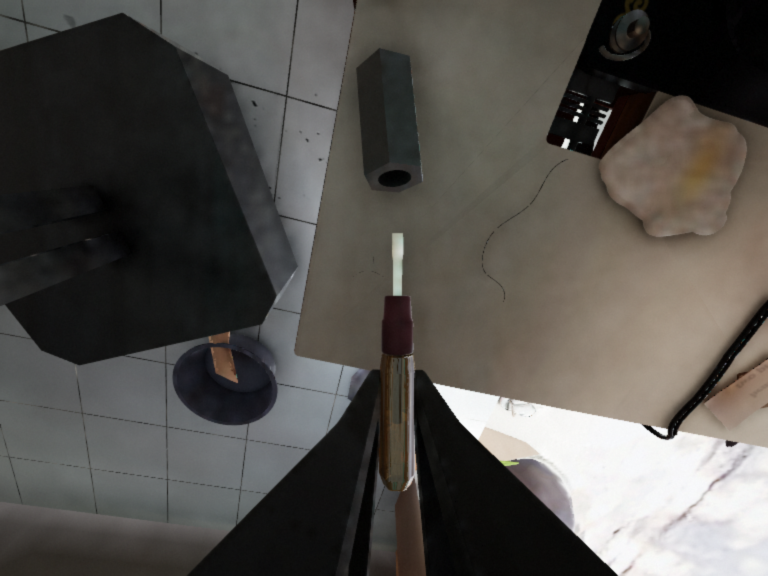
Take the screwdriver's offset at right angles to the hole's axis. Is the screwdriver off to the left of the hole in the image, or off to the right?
It's off to the left.
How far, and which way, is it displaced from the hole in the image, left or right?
0.6 mm left
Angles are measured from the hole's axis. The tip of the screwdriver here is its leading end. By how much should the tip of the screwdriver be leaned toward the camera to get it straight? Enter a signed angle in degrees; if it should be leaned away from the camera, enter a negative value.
-7°
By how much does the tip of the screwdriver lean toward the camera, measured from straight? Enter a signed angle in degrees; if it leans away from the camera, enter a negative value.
7°
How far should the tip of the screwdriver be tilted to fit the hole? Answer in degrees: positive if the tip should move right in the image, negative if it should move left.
-5°
